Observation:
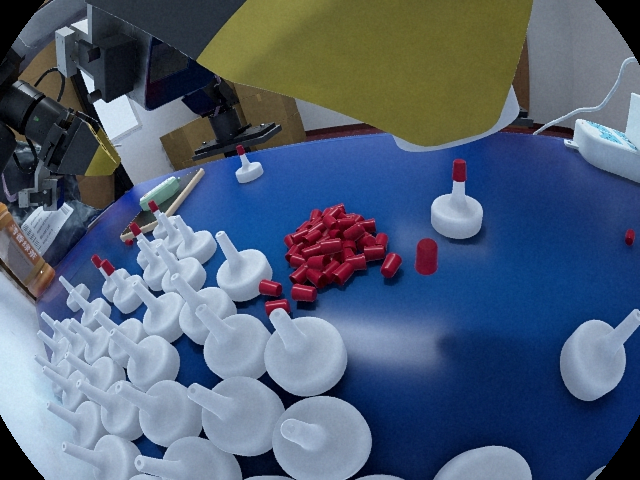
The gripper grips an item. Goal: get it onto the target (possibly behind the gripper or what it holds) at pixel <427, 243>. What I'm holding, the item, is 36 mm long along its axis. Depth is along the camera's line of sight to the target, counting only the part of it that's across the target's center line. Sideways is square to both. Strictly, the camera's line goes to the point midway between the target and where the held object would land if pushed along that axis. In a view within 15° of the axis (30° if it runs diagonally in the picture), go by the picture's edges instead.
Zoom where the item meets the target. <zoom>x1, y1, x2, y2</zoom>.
<zoom>320, 60, 590, 330</zoom>
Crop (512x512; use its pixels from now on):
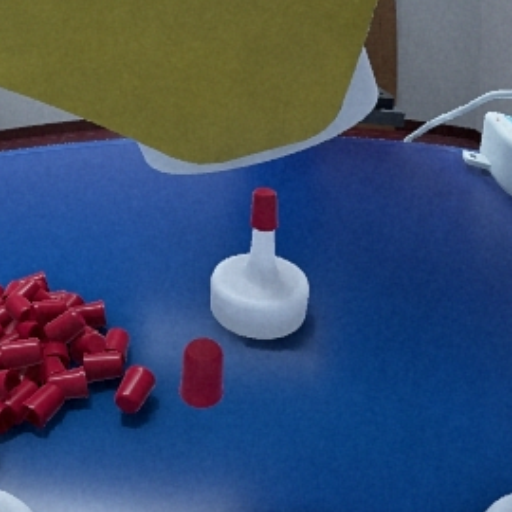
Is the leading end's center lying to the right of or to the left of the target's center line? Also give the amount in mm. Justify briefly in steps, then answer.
Leading end at [258, 116], target at [203, 348]
Gap along the axis ≈ 39.1 mm
Pushed straight on, it lands at [248, 351]
Its miss has a component of 45.5 px to the right
Scale that way ≈ 5.73 px/mm
Offset = 45.5 / 5.73 = 7.9 mm
So: Right, 7.9 mm
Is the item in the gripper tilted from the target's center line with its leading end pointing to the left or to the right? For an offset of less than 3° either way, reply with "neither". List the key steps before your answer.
Leading end at [258, 116]
10 mm back along its center line: [228, 43]
If it were straight, that would be at [253, 39]
The difference has a component of 25.6 px to the left
At about 8.09 px/mm, that's 25.6 / 8.09 = 3.2 mm
Its top leans asin(3.2 / 10) = 19° that way, so its leading end points to the right
So: Right
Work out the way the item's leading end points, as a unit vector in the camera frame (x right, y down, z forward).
[0.52, 0.74, 0.44]
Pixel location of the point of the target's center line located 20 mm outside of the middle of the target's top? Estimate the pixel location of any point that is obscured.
[204, 245]
